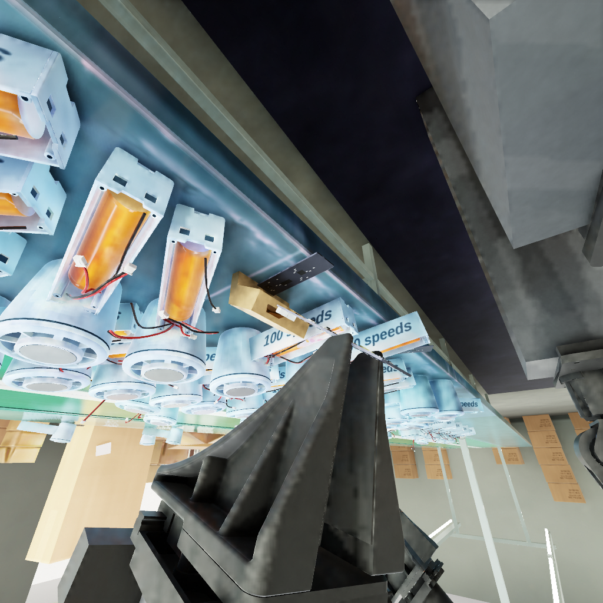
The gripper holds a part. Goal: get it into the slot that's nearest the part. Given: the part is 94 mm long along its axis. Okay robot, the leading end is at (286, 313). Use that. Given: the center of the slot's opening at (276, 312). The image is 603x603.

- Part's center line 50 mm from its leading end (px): (329, 337)
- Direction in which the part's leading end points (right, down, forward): [-0.49, -0.20, 0.85]
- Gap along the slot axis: 11 mm
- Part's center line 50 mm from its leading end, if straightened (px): (350, 330)
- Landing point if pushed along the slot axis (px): (275, 310)
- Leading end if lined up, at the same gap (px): (287, 316)
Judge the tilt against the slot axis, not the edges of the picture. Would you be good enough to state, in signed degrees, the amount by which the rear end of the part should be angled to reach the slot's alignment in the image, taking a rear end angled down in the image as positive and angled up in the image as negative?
-7°
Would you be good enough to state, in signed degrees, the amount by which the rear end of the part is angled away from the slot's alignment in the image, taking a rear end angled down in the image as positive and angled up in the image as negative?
+7°
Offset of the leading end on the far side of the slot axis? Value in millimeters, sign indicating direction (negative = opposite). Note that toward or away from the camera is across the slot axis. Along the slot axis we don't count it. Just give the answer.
-1
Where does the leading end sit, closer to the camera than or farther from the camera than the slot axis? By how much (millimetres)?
Closer, 1 mm
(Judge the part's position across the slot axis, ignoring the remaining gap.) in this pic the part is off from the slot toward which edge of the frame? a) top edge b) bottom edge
a
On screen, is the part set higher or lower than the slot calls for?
higher
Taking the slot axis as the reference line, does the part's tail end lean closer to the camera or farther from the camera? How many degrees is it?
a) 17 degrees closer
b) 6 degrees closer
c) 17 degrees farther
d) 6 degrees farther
a
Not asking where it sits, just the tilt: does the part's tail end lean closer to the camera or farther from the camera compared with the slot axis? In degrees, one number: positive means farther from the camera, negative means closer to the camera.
-17
